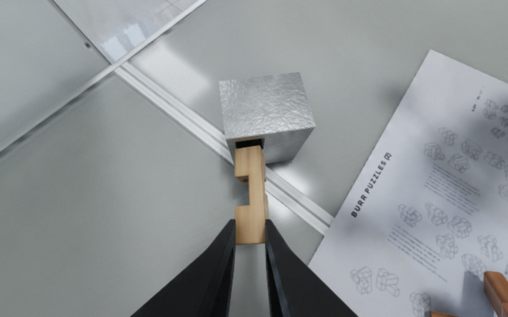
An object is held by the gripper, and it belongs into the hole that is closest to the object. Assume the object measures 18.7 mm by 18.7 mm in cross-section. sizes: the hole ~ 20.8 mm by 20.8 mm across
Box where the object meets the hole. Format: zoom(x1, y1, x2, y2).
zoom(170, 100, 330, 260)
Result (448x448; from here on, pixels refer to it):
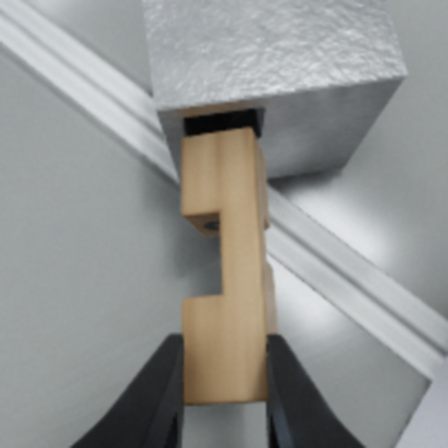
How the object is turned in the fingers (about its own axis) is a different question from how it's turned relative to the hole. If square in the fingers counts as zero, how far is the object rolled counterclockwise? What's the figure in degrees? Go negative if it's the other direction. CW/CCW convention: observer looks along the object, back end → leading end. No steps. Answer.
13
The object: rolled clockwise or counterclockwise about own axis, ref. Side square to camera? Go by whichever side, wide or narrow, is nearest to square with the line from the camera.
Counterclockwise
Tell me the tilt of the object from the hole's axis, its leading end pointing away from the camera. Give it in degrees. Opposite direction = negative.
7
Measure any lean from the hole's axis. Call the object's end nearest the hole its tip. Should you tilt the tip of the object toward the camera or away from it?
toward
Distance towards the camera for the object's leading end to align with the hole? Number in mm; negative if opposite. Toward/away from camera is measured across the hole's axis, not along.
5.2
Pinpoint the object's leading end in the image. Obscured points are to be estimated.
(224, 146)
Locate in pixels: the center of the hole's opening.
(223, 129)
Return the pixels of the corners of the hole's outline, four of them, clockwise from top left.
(180, 118), (265, 106), (261, 138), (187, 148)
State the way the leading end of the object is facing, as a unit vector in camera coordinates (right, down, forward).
[-0.04, -0.90, 0.43]
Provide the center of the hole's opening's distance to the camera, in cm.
13.1 cm
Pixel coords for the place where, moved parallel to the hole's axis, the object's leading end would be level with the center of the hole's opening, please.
(223, 136)
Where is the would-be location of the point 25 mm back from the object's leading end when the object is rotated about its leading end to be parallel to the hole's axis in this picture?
(239, 238)
